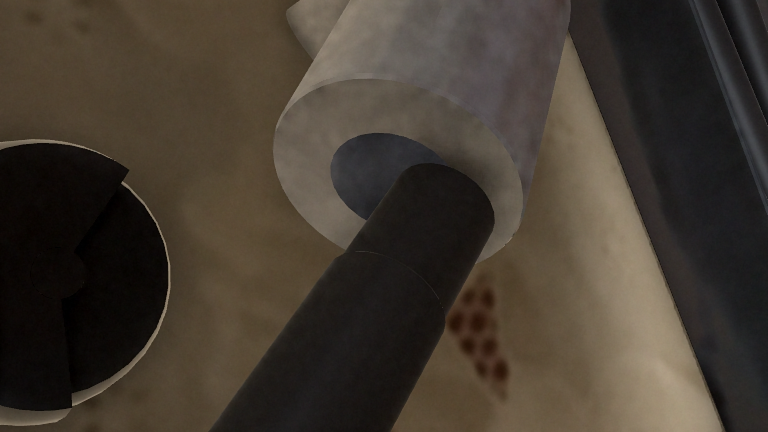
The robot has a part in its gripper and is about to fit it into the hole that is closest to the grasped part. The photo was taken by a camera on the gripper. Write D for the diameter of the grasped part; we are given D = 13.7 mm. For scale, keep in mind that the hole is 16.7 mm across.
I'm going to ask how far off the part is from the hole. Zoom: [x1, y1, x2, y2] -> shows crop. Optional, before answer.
[230, 22, 640, 432]
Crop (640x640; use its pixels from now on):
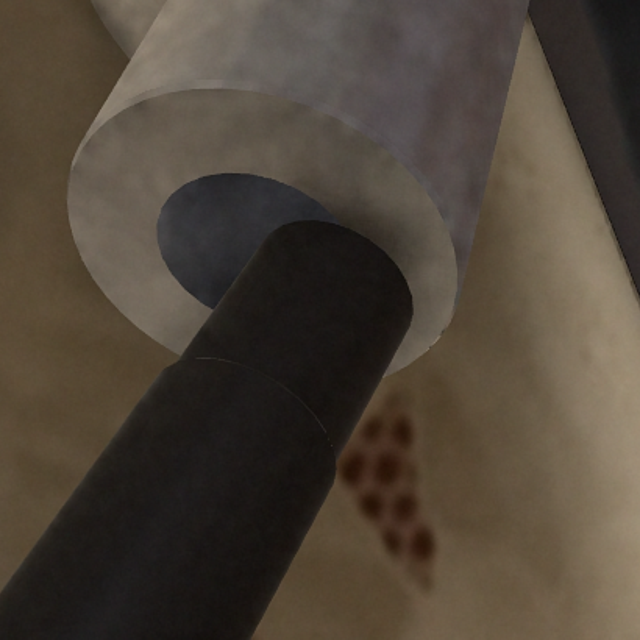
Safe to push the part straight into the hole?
Not yet. Swing the part's tail end 10° right, pivoting on its leading end. Move the part 6.6 mm left and 3.4 mm farther from the camera. Then push it straight in.
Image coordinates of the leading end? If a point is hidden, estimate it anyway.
(335, 284)
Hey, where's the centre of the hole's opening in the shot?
(256, 255)
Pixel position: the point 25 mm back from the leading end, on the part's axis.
(182, 530)
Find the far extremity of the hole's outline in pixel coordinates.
(234, 320)
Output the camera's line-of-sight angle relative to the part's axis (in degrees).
46°
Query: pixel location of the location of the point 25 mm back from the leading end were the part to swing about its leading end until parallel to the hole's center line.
(242, 561)
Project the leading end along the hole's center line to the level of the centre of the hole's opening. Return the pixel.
(345, 256)
